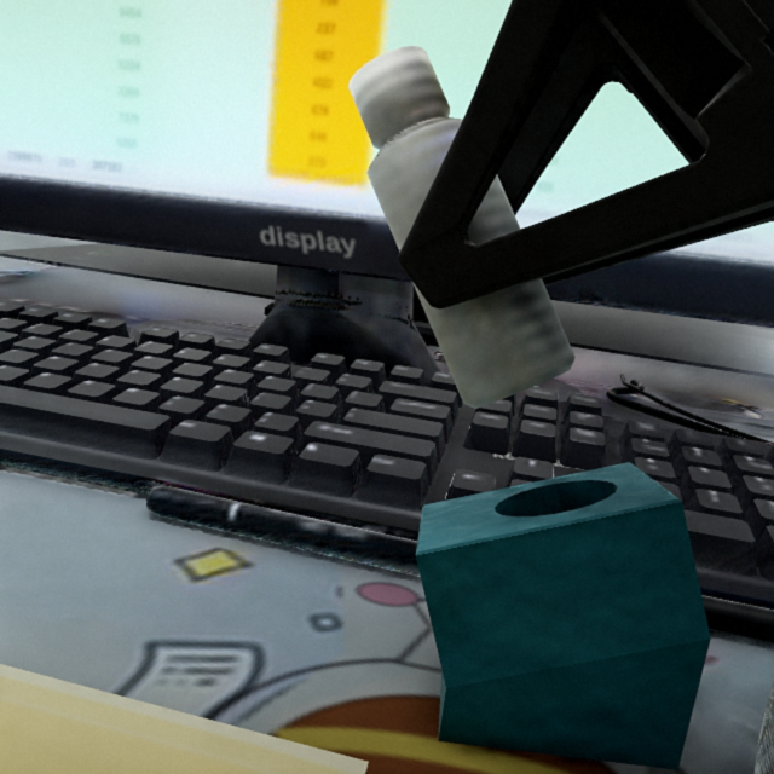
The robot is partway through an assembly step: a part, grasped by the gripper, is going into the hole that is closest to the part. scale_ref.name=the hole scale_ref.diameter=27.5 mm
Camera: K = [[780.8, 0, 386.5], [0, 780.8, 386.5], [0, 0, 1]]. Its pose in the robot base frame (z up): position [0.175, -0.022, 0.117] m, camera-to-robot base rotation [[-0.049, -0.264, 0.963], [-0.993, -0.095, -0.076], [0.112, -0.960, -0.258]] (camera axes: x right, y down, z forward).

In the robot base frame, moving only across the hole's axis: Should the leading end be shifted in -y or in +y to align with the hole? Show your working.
Move right ≈ 2.0 mm, along [-0.16, -0.92, 0.35]
Move away from the camera ≈ -0.4 mm, along [0.96, -0.22, -0.14]
y: 2.0 × -0.92 + -0.4 × -0.22 = -1.8 mm
Answer: -y
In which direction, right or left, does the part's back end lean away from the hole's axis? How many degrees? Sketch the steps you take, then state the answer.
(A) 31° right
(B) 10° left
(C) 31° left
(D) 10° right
Leading end at (521, 389)
50 mm back along its center line: (436, 186)
If it were straight, that would be at (473, 169)
The difference has a component of 40.7 px left
At about 4.5 px/mm, that's 40.7 / 4.5 = 9.0 mm
Its back end leans asin(9.0 / 50) = 10° that way, so its leading end points right
Answer: B
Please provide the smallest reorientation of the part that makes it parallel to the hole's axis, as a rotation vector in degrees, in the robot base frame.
[10, -5, 0]
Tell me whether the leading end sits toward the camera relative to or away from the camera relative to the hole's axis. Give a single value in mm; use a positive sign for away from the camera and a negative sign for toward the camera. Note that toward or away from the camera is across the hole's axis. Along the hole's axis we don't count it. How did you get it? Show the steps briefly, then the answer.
Leading end at (521, 389), hole at (554, 497)
Gap along the axis ≈ 25.7 mm
Pushed straight in, it lands at (546, 498)
Its miss has a component of 0.4 px away from the camera
Scale that way ≈ 1.06 px/mm
Offset = 0.4 / 1.06 = 0.4 mm
Answer: +0.4
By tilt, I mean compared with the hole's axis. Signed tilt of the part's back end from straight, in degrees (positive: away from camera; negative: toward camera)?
+3°
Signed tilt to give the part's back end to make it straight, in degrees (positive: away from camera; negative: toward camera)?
-3°
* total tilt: 11°
